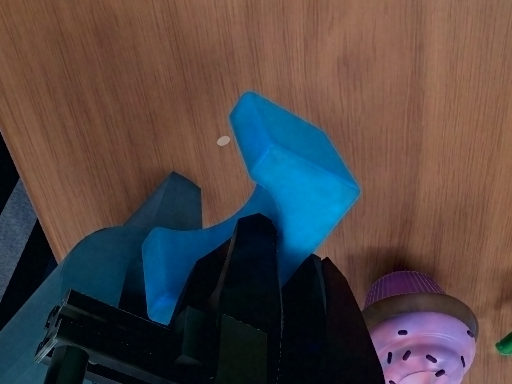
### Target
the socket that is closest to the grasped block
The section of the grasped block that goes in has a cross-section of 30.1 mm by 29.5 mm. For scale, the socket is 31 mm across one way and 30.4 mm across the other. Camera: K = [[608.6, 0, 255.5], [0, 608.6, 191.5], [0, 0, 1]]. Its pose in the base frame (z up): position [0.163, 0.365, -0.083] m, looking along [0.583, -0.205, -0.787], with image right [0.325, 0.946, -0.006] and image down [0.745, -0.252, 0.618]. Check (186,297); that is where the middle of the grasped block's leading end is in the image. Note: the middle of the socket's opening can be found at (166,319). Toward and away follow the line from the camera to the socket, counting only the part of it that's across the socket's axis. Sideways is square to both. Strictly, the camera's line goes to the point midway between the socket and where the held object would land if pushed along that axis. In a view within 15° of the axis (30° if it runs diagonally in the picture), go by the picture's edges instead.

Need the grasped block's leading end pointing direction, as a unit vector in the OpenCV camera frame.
[-0.57, 0.74, 0.36]
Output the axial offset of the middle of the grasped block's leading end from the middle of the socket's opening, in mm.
6 mm
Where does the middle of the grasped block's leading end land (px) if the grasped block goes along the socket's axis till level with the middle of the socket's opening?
(174,308)
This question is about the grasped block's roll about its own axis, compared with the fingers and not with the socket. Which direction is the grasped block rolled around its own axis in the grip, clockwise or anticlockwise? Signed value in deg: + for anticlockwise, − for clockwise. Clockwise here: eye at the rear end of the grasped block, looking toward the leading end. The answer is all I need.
+7
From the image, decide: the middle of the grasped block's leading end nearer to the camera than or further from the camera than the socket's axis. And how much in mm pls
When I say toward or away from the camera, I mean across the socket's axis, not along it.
Further, 5 mm
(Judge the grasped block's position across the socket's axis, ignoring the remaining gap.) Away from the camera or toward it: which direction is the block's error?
Away from the camera.
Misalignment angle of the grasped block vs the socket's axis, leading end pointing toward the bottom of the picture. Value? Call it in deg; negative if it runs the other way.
+9
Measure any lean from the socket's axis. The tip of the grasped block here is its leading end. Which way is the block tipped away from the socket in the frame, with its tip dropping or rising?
dropping
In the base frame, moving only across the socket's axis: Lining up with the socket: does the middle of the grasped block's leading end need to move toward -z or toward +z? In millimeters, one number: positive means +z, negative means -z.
+5
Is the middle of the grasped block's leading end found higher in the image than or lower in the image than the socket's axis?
Higher
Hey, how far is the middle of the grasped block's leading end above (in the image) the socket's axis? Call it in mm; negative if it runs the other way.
+1
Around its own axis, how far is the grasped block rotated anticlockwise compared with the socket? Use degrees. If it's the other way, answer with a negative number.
+8
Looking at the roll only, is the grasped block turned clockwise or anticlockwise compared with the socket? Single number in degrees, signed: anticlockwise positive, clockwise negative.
+8
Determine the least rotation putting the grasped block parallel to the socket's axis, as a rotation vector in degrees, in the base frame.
[8, 5, -4]
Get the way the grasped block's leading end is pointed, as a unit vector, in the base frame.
[0.58, -0.80, 0.17]
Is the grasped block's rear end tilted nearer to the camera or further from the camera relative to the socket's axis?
Further
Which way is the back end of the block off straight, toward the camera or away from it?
Away from the camera, by 7°.
